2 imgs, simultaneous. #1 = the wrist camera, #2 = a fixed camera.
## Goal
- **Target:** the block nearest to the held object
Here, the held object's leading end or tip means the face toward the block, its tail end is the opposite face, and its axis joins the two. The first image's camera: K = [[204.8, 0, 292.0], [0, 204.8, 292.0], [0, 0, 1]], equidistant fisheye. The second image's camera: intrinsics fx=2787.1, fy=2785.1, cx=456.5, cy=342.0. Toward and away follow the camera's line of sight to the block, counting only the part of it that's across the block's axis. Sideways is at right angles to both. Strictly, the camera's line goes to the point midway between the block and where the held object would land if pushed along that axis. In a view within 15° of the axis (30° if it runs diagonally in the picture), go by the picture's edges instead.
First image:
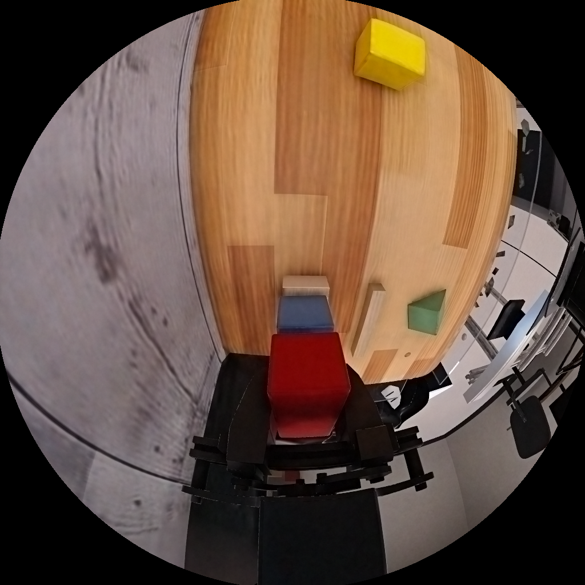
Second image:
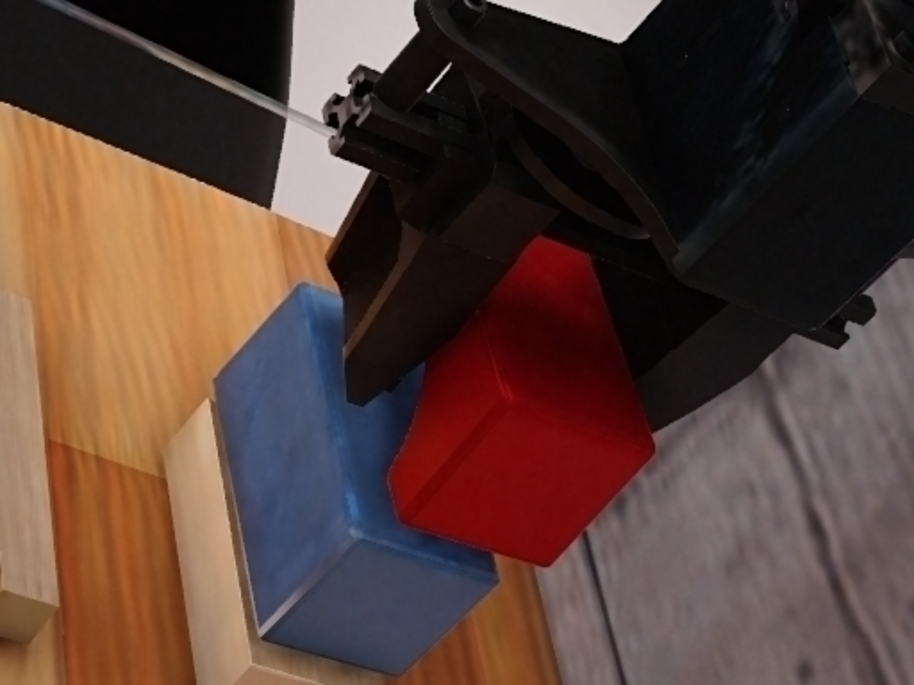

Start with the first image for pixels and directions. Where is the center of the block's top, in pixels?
(303, 362)
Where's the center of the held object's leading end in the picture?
(304, 370)
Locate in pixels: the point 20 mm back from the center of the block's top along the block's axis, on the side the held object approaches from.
(305, 392)
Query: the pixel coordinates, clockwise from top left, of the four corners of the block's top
(274, 325), (335, 325), (323, 386), (280, 387)
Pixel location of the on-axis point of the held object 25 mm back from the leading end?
(306, 412)
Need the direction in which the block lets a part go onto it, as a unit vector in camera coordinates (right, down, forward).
[0.00, -0.55, 0.83]
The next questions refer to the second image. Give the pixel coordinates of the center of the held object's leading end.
(434, 410)
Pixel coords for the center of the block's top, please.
(401, 425)
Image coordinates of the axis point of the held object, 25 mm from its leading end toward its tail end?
(523, 309)
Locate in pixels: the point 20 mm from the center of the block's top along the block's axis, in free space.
(470, 347)
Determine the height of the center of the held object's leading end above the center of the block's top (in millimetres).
8.2 mm
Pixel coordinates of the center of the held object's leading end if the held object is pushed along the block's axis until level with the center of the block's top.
(406, 442)
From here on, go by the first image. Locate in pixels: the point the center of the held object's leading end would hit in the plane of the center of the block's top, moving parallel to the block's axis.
(303, 358)
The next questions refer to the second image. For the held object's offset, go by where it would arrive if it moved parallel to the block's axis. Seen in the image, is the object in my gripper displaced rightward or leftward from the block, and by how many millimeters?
Rightward, 2.5 mm
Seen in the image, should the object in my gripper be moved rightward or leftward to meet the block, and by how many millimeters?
Leftward, 2.5 mm
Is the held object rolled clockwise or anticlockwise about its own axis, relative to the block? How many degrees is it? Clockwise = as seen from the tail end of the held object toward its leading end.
Anticlockwise, 1°
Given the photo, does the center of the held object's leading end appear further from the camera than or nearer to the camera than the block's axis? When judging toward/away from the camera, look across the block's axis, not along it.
Nearer
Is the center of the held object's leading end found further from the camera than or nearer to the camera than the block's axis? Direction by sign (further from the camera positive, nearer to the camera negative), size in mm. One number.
-2.8
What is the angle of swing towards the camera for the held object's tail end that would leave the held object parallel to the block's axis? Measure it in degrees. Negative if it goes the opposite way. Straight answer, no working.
0
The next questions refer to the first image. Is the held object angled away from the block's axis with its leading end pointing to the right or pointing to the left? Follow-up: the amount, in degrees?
0°
